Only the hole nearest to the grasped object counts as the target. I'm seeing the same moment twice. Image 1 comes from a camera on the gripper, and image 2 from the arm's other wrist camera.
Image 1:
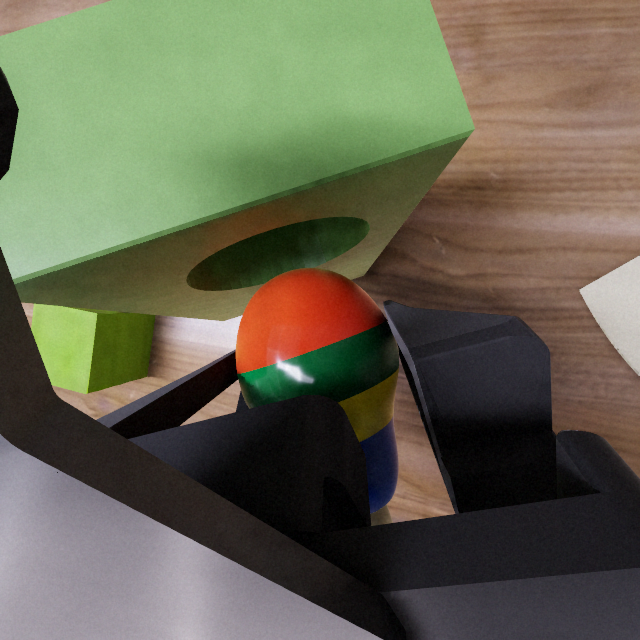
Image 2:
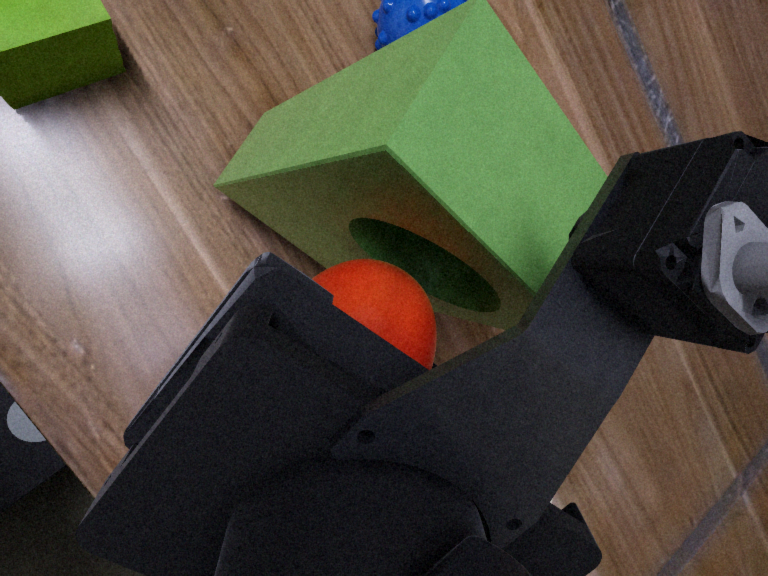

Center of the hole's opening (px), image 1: (281, 260)
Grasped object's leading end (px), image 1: (288, 273)
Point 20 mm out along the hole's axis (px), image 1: (299, 315)
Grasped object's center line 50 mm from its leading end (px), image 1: (330, 396)
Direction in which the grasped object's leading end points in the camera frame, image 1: [-0.33, -0.95, 0.02]
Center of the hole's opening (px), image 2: (421, 268)
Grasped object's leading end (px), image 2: (399, 270)
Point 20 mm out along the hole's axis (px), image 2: (395, 314)
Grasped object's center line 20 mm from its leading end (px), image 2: (373, 314)
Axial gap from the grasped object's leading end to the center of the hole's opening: 2.2 mm
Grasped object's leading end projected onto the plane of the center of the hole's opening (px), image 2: (401, 265)
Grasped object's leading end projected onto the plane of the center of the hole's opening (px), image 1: (286, 267)
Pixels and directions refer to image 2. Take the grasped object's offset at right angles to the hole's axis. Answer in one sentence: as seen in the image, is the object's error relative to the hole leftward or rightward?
Its error is leftward.
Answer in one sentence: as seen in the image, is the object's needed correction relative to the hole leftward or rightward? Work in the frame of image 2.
Its needed correction is rightward.
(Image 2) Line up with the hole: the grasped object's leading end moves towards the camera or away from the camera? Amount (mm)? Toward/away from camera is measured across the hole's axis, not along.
Towards, 10.9 mm
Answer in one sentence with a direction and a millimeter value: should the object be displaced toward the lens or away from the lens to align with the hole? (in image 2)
It should be displaced 10.9 mm toward the lens.
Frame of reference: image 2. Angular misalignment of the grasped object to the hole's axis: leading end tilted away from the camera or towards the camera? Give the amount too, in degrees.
Towards, 1°
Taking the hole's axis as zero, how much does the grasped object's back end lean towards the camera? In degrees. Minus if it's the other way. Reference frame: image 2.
-1
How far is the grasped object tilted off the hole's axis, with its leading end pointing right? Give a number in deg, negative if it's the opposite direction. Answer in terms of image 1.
-1
